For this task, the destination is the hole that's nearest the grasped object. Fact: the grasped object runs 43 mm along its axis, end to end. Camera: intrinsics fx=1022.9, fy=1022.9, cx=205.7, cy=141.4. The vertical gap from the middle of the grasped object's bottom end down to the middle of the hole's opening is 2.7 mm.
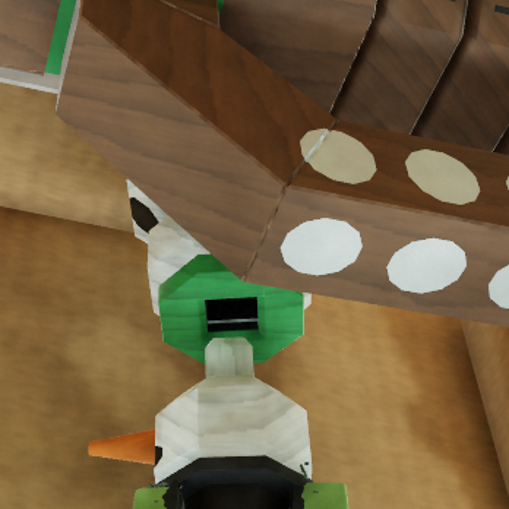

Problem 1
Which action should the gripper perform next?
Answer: Shift the grasped object 0.0008 m to the right and 0.0038 m toward the viewer. Then slide it straight in.

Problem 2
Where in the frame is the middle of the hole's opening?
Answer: [232, 320]

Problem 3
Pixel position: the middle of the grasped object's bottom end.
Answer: [228, 346]

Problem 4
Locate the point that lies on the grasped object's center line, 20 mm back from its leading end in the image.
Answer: [232, 447]

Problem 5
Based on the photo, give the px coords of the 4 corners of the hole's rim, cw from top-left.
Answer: [200, 302], [260, 298], [262, 337], [204, 340]

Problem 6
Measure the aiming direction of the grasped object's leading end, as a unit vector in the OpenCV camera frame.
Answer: [-0.01, -0.65, 0.76]

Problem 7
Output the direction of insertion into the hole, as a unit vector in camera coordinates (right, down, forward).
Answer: [-0.02, -0.64, 0.77]

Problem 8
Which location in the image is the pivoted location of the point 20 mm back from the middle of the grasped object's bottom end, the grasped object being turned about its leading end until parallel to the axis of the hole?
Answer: [233, 445]

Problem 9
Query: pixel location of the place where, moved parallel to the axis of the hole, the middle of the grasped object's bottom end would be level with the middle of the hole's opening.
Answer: [228, 334]
